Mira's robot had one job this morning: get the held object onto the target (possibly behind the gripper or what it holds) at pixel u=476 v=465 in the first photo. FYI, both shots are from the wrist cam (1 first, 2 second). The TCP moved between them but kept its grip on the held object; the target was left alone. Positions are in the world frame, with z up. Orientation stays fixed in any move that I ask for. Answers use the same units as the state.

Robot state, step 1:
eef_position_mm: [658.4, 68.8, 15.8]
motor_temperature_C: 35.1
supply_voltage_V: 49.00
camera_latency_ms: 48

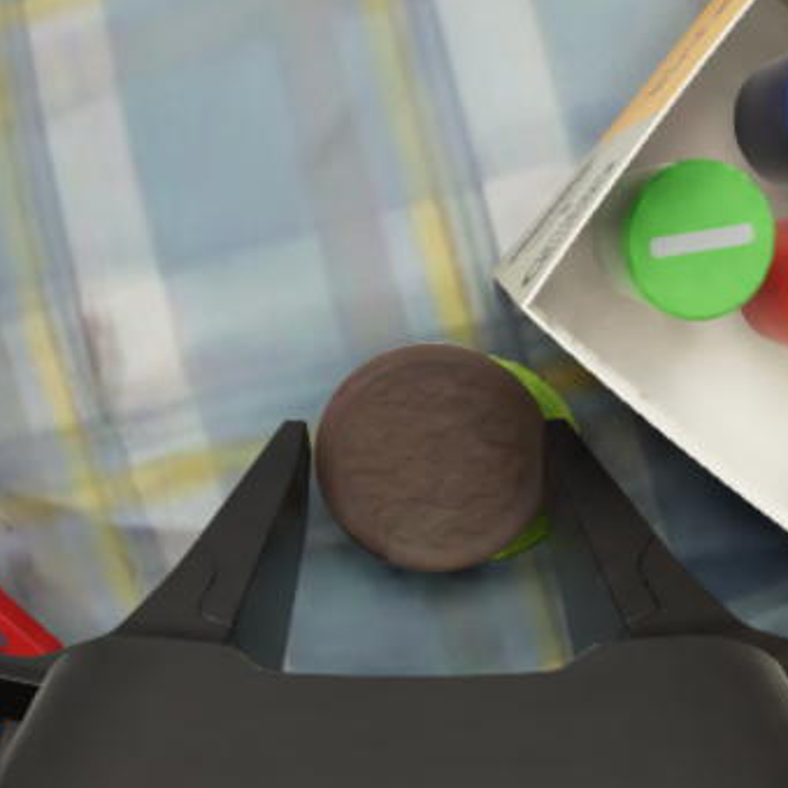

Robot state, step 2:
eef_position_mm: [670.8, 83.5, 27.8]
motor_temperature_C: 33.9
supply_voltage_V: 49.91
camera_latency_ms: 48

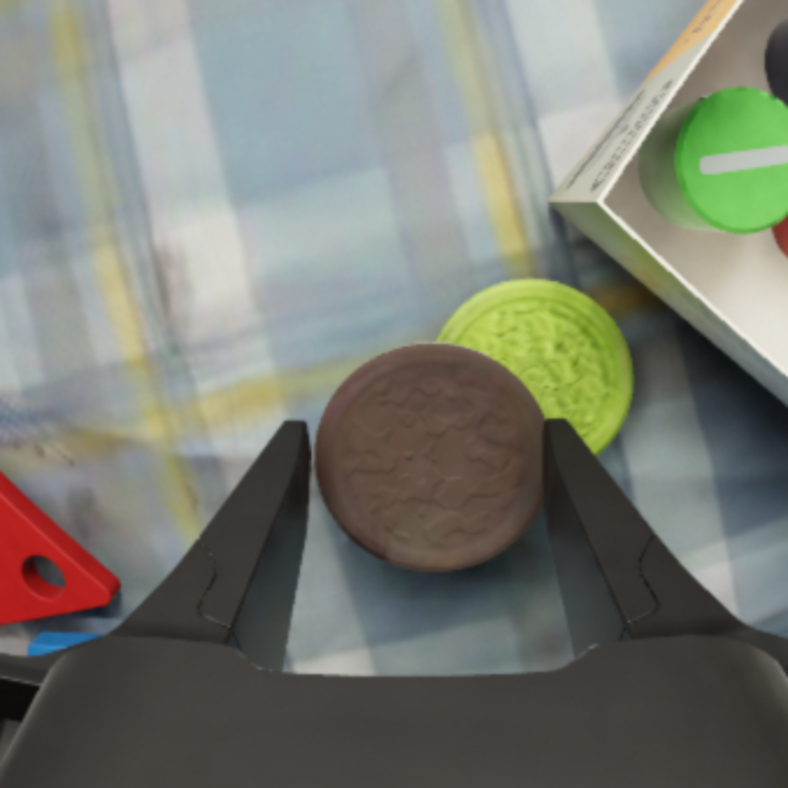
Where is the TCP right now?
[670.8, 83.5, 27.8]
